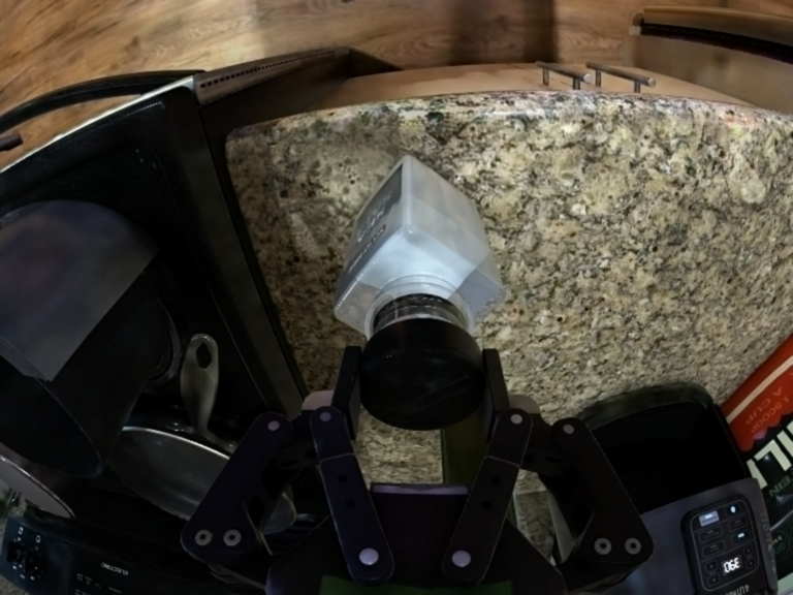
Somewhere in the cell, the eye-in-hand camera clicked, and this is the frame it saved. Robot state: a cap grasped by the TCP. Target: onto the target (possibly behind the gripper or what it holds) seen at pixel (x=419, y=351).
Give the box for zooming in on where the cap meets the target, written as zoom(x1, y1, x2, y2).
zoom(320, 280, 530, 490)
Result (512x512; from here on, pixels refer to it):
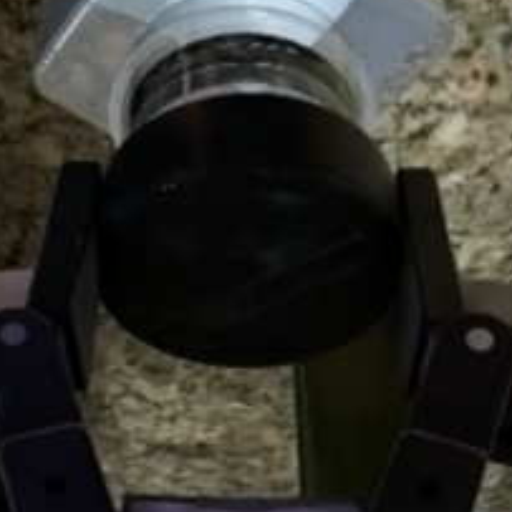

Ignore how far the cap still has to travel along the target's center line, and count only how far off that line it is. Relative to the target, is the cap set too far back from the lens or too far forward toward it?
Too far forward toward the lens, 3.2 mm.

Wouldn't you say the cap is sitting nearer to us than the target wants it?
Yes

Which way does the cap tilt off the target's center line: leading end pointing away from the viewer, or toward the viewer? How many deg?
1 degree toward

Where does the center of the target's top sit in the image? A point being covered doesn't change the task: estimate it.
(243, 173)

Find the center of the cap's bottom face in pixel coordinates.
(248, 203)

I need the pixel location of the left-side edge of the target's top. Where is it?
(119, 177)

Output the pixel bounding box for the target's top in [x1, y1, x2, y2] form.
[119, 75, 368, 255]

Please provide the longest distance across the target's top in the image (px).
249

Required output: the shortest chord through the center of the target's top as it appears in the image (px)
179

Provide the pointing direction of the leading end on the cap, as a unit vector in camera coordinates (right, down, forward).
[0.04, -0.60, 0.80]

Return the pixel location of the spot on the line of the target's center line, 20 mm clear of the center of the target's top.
(245, 249)

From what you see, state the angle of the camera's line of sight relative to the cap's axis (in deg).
46

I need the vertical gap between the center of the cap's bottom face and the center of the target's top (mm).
11.2

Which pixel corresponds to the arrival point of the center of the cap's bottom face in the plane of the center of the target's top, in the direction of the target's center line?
(247, 161)

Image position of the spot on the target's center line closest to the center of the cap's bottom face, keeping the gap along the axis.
(245, 214)
